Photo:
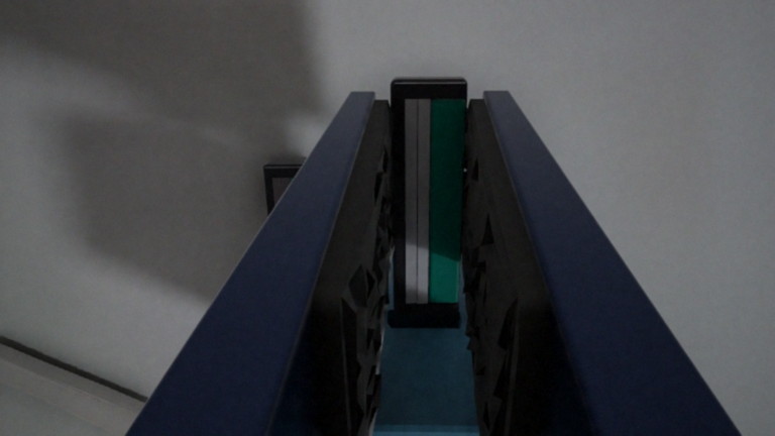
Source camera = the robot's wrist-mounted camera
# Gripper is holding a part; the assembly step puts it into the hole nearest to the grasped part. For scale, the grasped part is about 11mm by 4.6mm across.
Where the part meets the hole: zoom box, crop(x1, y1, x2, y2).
crop(280, 100, 590, 410)
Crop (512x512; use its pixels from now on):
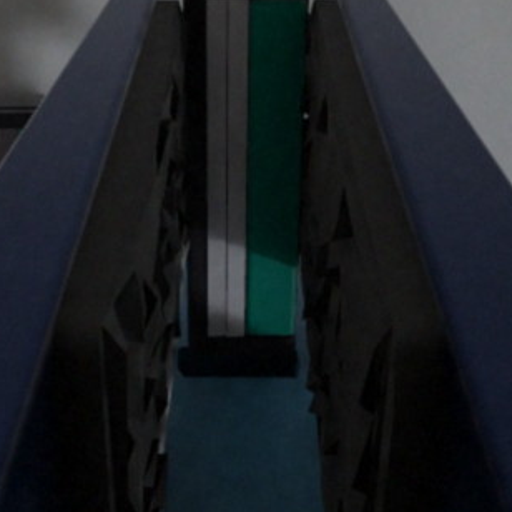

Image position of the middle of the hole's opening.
(237, 361)

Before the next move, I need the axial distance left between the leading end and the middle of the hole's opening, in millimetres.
0.3

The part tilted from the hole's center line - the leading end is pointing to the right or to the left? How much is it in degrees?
0°

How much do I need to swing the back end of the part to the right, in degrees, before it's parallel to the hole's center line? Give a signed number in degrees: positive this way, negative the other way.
0

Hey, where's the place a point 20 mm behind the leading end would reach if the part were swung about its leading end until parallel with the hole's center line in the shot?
(245, 161)

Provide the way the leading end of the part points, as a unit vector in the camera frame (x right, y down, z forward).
[0.02, 0.92, 0.38]

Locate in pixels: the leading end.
(241, 347)

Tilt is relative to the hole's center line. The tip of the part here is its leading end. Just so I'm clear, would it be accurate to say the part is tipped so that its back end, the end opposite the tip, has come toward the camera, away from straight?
Yes

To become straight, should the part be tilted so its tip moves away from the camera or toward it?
It should be tilted so its tip moves toward the camera.

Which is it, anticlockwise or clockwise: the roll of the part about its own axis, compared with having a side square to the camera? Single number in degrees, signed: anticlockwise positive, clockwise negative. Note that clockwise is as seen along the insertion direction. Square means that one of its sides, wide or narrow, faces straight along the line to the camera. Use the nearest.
0

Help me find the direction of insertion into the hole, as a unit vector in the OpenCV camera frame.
[0.01, 0.94, 0.35]

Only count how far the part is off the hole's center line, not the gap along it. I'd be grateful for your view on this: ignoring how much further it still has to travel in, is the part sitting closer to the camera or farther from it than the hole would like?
farther

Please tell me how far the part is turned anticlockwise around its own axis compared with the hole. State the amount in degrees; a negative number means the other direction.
-2

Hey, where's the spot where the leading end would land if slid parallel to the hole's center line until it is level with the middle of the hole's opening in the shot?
(241, 350)
